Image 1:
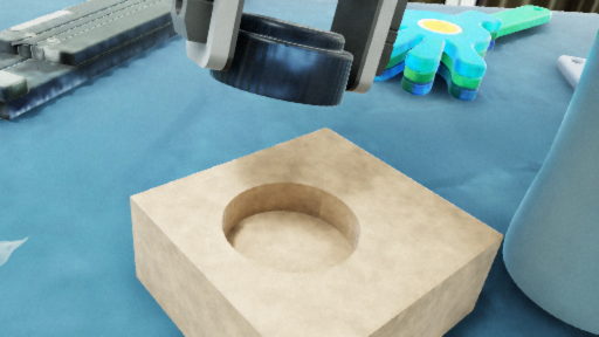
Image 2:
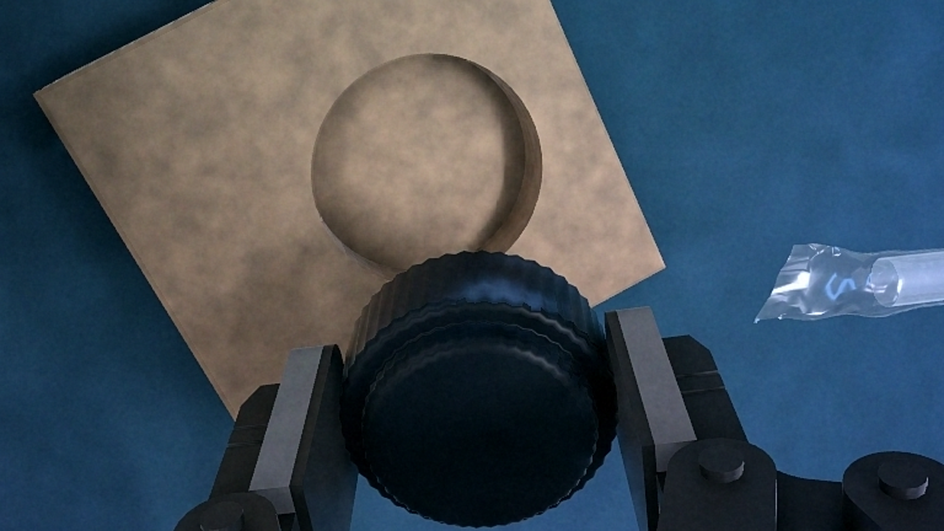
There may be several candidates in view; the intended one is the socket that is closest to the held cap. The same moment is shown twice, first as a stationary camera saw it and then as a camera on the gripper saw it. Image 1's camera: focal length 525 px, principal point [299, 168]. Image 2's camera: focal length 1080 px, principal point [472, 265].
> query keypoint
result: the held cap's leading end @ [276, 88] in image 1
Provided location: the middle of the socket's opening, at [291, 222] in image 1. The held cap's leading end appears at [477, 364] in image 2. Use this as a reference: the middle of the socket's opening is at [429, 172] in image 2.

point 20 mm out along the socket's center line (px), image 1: [299, 168]
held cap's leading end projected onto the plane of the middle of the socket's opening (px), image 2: [439, 305]
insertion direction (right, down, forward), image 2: [-0.21, -0.25, 0.95]
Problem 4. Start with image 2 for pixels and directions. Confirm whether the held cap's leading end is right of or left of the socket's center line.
right
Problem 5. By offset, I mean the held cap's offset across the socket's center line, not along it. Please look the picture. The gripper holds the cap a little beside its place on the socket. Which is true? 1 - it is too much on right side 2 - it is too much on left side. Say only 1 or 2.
1
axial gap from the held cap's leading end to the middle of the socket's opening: 32.9 mm
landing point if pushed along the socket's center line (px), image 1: [268, 176]
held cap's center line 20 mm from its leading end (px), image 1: [290, 23]
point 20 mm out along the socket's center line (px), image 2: [450, 192]
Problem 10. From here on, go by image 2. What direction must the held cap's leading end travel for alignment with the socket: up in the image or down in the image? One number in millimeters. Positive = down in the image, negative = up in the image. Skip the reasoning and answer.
-25.4
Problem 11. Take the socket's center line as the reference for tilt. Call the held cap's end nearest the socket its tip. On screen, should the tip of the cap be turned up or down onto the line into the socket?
down
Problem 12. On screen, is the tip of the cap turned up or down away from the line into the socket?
up
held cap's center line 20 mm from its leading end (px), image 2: [479, 441]
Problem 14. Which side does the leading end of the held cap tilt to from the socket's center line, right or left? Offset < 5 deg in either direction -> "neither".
right
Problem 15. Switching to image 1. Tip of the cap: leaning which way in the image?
Left
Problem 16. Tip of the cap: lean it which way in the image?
Right
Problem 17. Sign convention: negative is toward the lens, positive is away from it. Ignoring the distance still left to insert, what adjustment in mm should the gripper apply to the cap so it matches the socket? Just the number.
-23.6
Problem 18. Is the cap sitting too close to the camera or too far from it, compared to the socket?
Too far
